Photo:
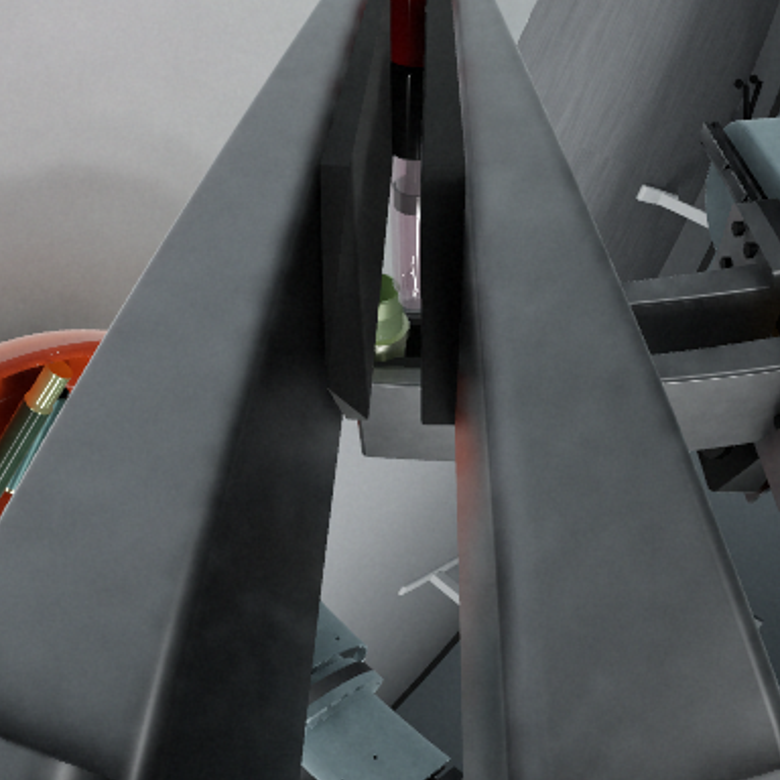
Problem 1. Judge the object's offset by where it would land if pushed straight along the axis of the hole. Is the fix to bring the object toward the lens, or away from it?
Away from the lens, 8.2 mm.
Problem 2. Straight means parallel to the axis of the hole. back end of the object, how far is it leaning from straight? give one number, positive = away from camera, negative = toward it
+5°
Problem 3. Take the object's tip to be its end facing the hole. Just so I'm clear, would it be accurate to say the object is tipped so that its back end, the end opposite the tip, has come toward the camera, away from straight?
No
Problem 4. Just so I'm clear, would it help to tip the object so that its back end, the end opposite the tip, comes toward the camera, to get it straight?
Yes
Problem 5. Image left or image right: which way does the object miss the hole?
Image right
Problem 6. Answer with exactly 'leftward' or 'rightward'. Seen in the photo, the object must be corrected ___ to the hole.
leftward
